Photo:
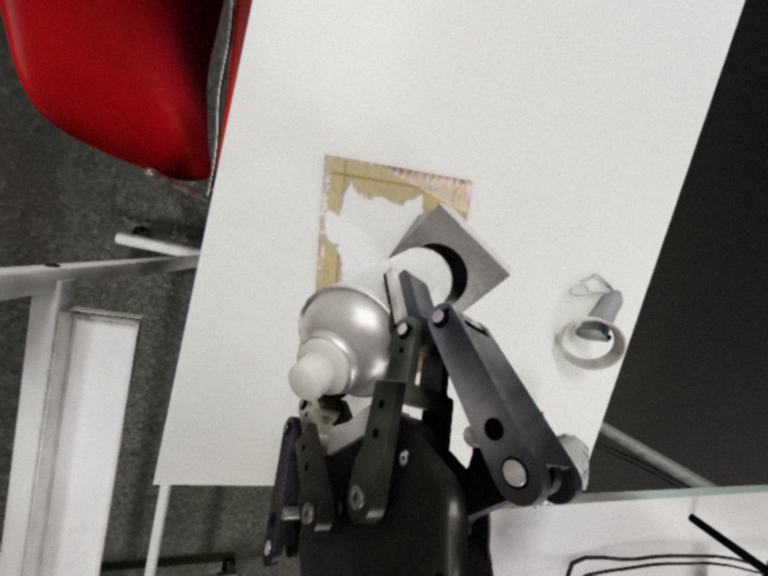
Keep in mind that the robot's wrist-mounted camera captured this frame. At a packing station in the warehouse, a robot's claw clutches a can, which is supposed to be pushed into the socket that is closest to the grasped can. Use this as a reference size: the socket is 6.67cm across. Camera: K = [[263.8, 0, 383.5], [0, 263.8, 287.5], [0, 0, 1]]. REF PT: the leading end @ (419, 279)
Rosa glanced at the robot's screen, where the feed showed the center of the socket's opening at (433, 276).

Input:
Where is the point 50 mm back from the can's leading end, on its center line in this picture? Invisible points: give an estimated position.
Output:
(403, 293)
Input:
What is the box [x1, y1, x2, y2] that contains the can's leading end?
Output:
[389, 247, 452, 310]
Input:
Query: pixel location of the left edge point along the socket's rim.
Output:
(402, 273)
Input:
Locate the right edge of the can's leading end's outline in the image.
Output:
(452, 282)
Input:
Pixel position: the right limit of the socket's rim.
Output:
(467, 280)
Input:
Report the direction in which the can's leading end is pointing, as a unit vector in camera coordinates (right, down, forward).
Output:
[0.38, -0.27, 0.88]
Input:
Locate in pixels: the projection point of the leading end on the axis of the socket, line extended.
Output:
(431, 277)
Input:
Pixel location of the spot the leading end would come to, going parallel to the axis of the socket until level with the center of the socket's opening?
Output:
(420, 278)
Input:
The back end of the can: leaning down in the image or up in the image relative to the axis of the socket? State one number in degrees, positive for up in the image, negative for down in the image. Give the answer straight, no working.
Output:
-1.7
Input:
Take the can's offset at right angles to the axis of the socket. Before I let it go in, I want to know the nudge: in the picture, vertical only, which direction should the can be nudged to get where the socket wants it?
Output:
Up
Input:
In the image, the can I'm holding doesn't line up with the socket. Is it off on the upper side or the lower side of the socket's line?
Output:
lower
